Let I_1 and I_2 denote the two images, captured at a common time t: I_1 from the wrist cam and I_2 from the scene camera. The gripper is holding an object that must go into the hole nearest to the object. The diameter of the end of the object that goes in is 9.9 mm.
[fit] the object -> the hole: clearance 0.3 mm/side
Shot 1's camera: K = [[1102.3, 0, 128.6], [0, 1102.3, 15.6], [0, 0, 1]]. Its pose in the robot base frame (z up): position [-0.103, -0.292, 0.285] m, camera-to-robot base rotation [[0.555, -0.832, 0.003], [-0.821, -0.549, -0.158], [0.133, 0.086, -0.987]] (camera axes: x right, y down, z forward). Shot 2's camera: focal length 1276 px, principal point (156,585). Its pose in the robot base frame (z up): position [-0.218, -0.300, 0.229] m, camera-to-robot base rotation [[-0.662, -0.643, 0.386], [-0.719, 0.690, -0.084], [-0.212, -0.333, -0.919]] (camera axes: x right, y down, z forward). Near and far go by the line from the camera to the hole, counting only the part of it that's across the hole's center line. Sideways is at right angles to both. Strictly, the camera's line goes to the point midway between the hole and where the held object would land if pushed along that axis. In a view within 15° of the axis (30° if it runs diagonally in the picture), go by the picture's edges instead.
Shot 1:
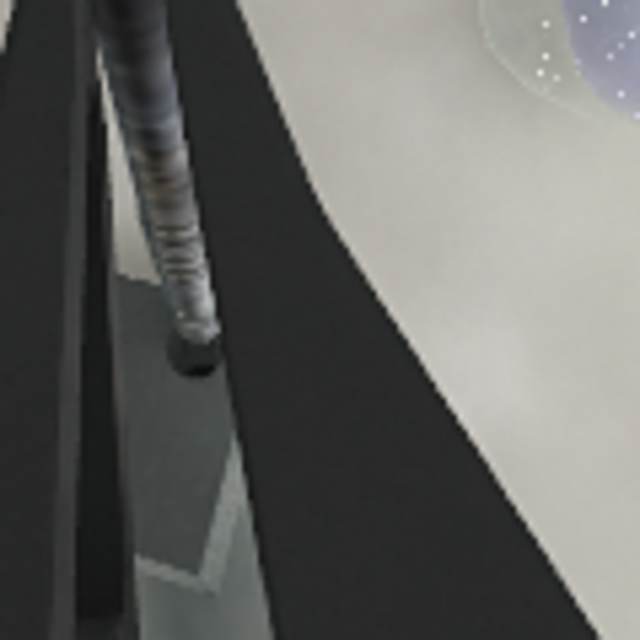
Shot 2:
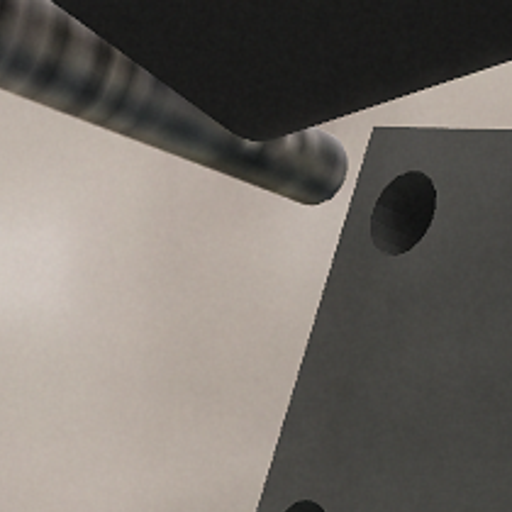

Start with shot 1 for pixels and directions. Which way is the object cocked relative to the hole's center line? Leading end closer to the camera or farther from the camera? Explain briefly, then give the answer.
If it were straight, the object would be seen about 17° from end-on
It's seen about 19° from end-on
Its tail end leans 19 - 17 = 2° farther from the camera, so its leading end points closer to the camera
Answer: closer
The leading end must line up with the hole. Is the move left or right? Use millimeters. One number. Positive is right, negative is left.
-2.2
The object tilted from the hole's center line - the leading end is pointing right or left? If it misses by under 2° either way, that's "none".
none
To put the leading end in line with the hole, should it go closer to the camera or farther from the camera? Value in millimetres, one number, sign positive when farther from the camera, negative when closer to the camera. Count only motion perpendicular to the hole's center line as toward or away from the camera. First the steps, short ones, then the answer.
Shot 1: leading end at (199,320), hole at (194,349)
Shot 2: leading end at (328,174), hole at (402,213)
Let g be the gap along the axis, d the offset away from shot 1's camera, and s the offset to the right in shot 1
s ≈ 2.2 mm
In shot 1 it looks 4.4 mm out along the axis: 0.26 g + 0.96 d - 0.02 s = 4.4
In shot 2 it looks 10.1 mm out along the axis: 0.73 g + 0.49 d + 0.48 s = 10.1
Solving: g = 11.3 mm, d = 1.6 mm
Answer: -1.6
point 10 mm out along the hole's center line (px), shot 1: (190,334)
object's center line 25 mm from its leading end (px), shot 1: (188,267)
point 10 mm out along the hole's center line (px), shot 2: (347,188)
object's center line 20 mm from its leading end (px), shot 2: (197,117)
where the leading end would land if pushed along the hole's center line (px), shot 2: (391,204)
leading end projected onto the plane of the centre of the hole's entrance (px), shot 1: (203,338)
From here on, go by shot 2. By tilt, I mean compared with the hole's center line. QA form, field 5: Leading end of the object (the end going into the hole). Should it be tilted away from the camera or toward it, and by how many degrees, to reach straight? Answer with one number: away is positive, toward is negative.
2°
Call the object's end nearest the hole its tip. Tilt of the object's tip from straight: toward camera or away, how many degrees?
Toward, 2°
